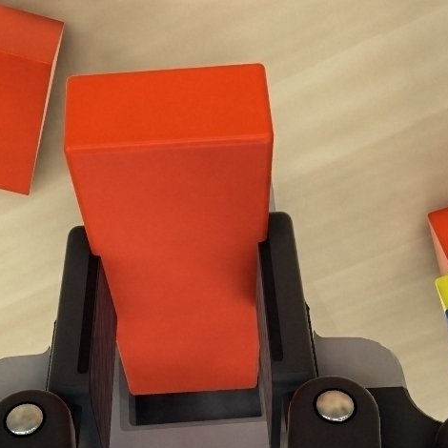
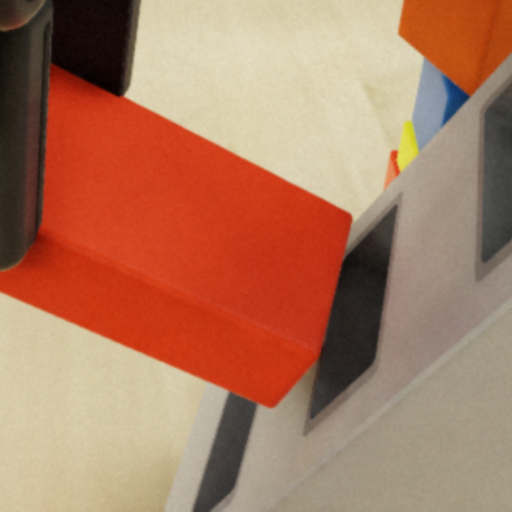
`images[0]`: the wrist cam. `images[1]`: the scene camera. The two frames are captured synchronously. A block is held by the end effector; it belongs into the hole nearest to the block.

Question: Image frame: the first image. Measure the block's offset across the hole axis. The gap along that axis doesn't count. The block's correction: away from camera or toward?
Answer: Toward the camera.
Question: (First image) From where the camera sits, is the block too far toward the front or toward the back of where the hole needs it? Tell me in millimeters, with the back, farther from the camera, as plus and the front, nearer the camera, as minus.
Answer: +4.1 mm
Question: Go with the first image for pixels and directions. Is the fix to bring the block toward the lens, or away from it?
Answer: Toward the lens, 4.1 mm.
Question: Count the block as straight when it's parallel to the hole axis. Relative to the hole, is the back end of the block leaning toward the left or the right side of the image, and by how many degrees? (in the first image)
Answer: Toward the right side, 2 degrees
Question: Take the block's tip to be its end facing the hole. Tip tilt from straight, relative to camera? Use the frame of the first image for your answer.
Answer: 3° toward the camera.
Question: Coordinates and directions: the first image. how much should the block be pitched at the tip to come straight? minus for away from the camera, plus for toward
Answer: -3°
